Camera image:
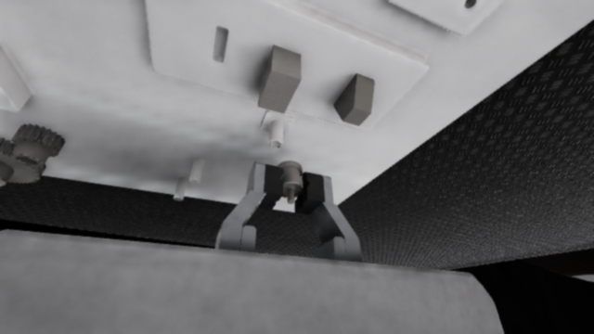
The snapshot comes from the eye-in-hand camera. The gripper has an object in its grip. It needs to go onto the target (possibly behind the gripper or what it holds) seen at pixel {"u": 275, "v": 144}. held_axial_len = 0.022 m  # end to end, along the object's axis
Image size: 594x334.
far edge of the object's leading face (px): (288, 178)
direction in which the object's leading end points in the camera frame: [-0.07, -0.72, 0.69]
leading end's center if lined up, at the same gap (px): (274, 169)
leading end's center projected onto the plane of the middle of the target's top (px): (289, 144)
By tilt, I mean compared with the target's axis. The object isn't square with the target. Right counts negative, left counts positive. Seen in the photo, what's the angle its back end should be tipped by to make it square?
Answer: 4°
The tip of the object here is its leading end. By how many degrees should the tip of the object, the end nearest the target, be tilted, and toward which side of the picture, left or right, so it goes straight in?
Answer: 4° to the right
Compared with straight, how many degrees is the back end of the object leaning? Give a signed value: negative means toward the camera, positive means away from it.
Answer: -13°
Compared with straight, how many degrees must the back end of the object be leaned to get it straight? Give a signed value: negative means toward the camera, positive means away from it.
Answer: +13°
